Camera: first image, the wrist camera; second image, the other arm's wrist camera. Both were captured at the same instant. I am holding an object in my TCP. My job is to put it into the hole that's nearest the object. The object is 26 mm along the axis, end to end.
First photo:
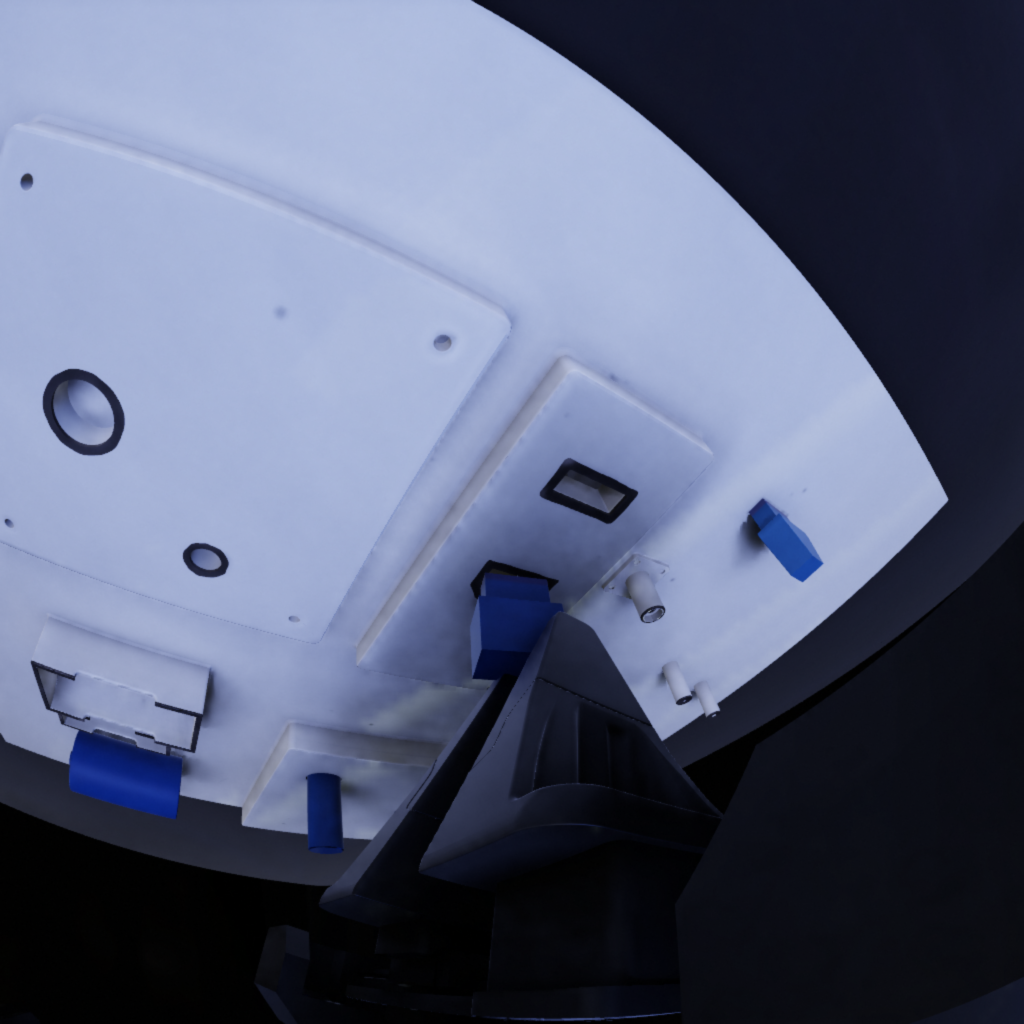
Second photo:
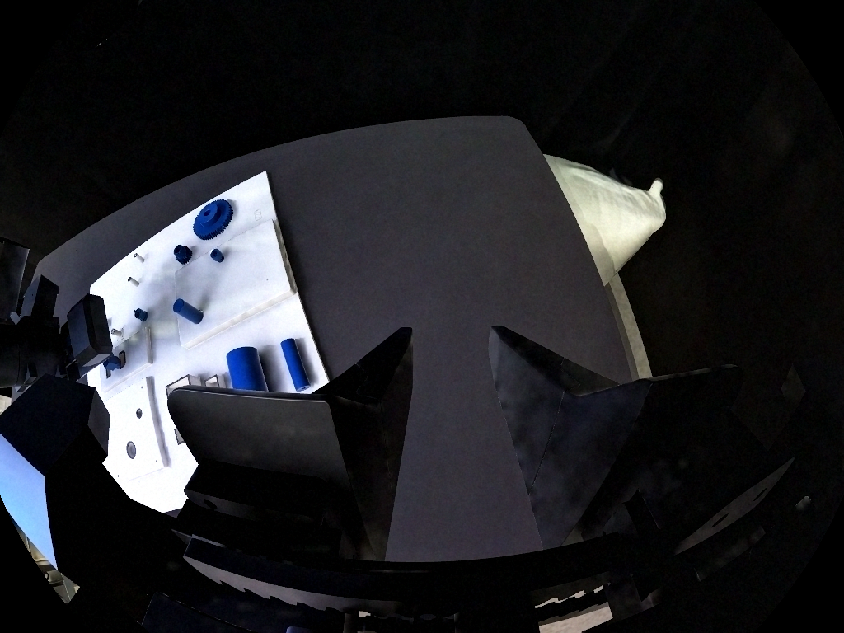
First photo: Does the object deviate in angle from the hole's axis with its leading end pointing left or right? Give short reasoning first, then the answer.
Leading end at [512, 586]
20 mm back along its center line: [519, 647]
If it were straight, that would be at [528, 648]
The difference has a component of 8.5 px left
At about 4.16 px/mm, that's 8.5 / 4.16 = 2.0 mm
Its rear end leans asin(2.0 / 20) = 6° that way, so its leading end points right
So: right
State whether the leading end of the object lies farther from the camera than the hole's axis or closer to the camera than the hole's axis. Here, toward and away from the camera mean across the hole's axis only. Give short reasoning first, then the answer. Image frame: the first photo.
The first photo: leading end at [512, 586], hole at [510, 587]
The second photo: leading end at [118, 362], hole at [122, 359]
Let g be the gap along the axis, d the offset away from the first photo's camera, and s the offset to the right in the first photo
s ≈ 0.6 mm
In the first photo it looks -0.2 mm out along the axis: 0.78 g + 0.62 d = -0.2
In the second photo it looks 5.7 mm across the axis (down is positive): -0.96 d - 0.28 s = 5.7
Solving: g = 4.6 mm, d = -6.1 mm
So: closer
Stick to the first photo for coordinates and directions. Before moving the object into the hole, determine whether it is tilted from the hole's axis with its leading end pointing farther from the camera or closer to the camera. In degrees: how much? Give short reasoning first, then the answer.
If it were straight, the object would be seen about 51° from end-on
It's seen about 47° from end-on
Its rear end leans 51 - 47 = 4° closer to the camera, so its leading end points farther from the camera
So: 4 deg farther
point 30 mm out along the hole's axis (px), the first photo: [533, 679]
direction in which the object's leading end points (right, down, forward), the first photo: [-0.08, -0.63, 0.78]
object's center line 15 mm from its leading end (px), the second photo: [110, 360]
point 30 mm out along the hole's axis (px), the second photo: [106, 353]
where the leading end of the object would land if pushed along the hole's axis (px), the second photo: [120, 363]
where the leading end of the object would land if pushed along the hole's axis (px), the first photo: [509, 573]
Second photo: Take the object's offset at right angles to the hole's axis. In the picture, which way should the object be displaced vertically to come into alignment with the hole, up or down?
Up
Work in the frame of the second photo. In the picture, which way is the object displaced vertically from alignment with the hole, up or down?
Down
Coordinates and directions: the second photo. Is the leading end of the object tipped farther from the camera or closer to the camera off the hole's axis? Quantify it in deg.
4 deg farther
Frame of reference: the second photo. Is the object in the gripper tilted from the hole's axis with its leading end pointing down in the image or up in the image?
up
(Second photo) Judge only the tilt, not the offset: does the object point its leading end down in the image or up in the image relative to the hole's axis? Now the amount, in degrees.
6 deg up
